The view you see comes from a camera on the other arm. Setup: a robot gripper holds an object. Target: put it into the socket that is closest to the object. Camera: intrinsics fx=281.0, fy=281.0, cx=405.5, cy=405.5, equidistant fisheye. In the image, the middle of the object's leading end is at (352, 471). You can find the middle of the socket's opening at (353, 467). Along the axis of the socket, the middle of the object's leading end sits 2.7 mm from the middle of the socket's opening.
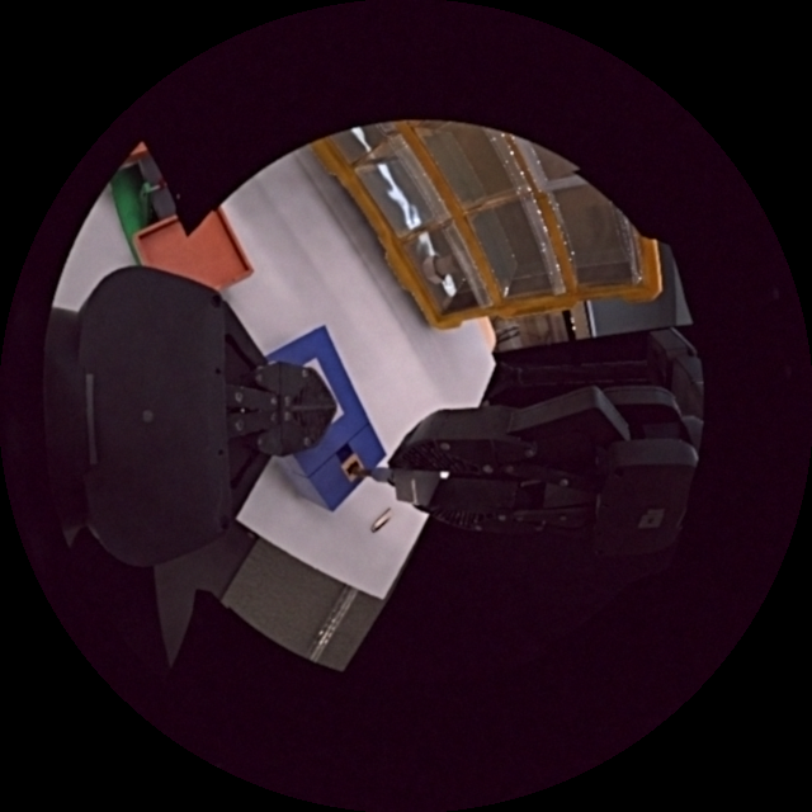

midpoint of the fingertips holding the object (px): (410, 477)
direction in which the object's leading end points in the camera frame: [-0.81, 0.07, 0.58]
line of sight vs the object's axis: 44°
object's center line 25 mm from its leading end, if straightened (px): (372, 476)
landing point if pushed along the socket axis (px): (350, 470)
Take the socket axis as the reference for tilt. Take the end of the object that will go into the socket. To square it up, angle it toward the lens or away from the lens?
Away from the lens
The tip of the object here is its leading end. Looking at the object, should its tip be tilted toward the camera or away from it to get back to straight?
away
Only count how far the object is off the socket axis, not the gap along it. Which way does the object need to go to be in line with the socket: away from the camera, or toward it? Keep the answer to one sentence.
It needs to go away from the camera.
